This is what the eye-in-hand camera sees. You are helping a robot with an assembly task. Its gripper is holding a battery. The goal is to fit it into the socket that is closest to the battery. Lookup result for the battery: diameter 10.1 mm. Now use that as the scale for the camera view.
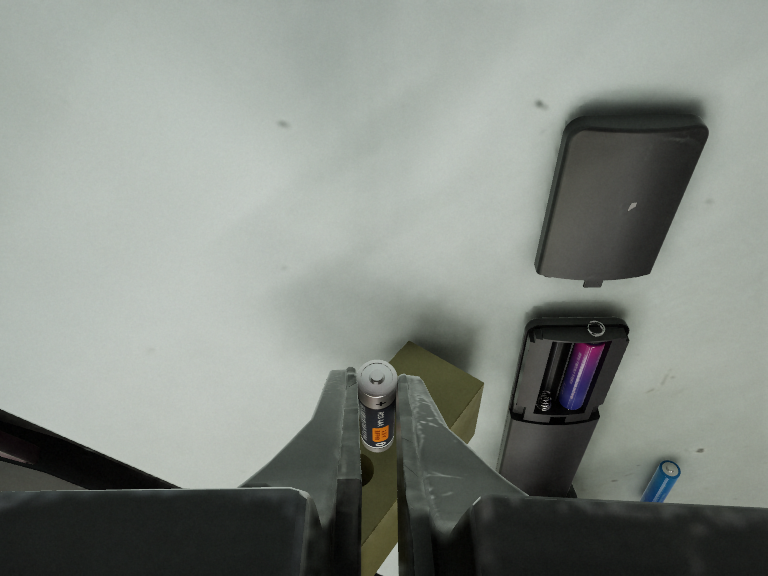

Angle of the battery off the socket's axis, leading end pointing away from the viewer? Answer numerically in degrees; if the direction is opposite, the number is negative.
11
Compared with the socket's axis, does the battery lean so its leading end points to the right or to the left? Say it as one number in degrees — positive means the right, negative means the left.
0
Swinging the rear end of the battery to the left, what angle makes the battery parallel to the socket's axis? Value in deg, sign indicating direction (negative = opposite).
0
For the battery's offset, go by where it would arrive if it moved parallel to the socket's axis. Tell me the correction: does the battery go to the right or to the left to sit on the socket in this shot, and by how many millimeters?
To the left, 8 millimeters
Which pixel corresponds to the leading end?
(377, 436)
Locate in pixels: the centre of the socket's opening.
(354, 470)
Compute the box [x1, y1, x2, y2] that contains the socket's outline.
[335, 452, 373, 488]
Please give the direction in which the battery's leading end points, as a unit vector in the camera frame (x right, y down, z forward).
[-0.01, 0.56, 0.83]
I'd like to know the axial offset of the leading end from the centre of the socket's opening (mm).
21
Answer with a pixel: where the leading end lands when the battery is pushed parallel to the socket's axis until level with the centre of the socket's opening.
(378, 469)
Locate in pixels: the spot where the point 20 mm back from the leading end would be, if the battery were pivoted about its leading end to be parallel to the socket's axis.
(376, 400)
